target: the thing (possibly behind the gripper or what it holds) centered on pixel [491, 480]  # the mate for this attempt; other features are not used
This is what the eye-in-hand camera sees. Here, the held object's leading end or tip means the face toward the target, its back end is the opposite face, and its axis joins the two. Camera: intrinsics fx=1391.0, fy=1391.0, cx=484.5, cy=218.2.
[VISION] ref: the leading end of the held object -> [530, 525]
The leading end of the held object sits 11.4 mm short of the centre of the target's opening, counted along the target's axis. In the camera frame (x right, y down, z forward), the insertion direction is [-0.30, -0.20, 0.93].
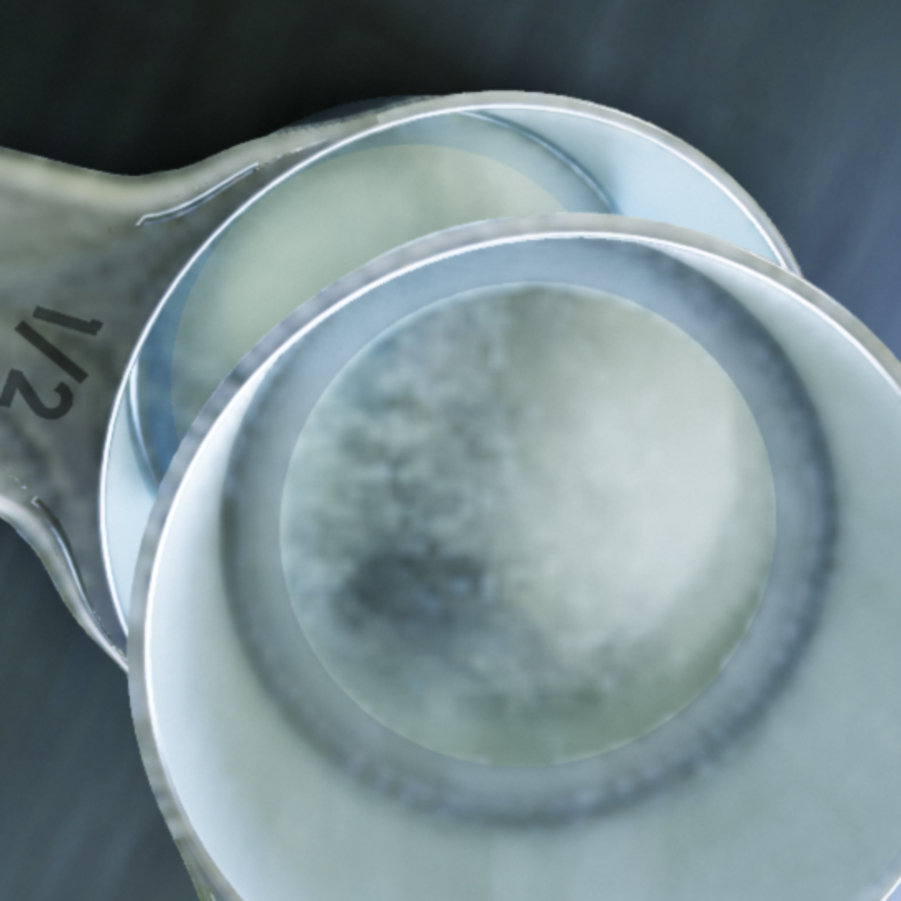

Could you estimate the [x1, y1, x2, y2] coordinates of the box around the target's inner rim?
[108, 111, 821, 816]
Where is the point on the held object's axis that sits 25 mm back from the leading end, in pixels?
[568, 644]
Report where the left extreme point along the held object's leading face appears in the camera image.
[215, 542]
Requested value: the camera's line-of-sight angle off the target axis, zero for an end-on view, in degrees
28°
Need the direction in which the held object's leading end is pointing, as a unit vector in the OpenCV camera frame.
[-0.07, -0.10, 0.99]
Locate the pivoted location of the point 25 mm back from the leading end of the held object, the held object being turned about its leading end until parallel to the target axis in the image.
[648, 673]
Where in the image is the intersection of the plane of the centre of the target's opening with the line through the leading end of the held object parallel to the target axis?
[490, 475]
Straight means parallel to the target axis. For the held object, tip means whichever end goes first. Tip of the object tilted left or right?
Right
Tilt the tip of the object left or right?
Left
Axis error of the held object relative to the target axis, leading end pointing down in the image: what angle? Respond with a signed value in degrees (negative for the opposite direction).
6
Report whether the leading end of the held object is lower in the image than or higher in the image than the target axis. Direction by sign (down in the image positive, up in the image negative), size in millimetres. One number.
-0.5
